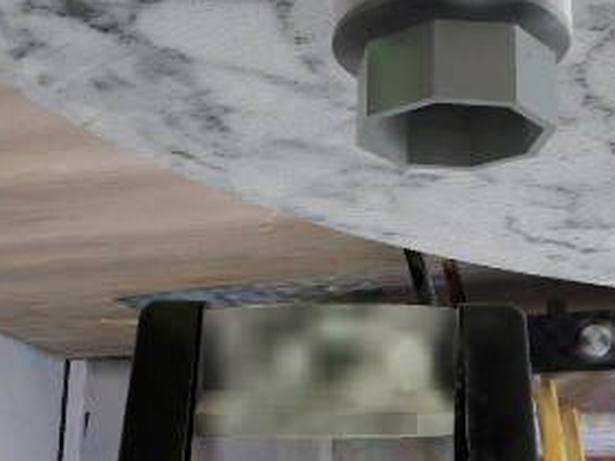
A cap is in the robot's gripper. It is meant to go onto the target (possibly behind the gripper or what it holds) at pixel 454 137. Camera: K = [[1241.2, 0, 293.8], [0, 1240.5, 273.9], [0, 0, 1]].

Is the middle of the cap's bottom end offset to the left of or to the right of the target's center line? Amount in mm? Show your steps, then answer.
Leading end at (328, 311), target at (454, 137)
Gap along the axis ≈ 23.0 mm
Pushed straight on, it lands at (332, 113)
Its miss has a component of 122.2 px to the left
Scale that way ≈ 8.72 px/mm
Offset = 122.2 / 8.72 = 14.0 mm
So: 14.0 mm left
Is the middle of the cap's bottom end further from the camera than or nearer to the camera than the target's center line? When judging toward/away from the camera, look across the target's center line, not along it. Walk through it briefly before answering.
Leading end at (328, 311), target at (454, 137)
Gap along the axis ≈ 23.0 mm
Pushed straight on, it lands at (332, 113)
Its miss has a component of 24.4 px nearer to the camera
Scale that way ≈ 3.34 px/mm
Offset = 24.4 / 3.34 = 7.3 mm
So: Nearer
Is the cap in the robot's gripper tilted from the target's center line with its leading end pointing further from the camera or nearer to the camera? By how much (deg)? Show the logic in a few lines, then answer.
If it were straight, the cap would be seen about 76° from end-on
It's seen about 87° from end-on
Its tail end leans 87 - 76 = 11° further from the camera, so its leading end points nearer to the camera
So: 11° nearer
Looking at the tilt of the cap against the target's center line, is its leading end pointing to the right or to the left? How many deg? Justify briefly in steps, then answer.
Leading end at (328, 311)
10 mm back along its center line: (328, 405)
If it were straight, that would be at (327, 403)
The difference has a component of 0.8 px to the right
At about 9.4 px/mm, that's 0.8 / 9.4 = 0.1 mm
Its tail end leans asin(0.1 / 10) = 1° that way, so its leading end points to the left
So: 1° left
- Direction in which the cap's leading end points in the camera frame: [0.00, -1.00, 0.09]
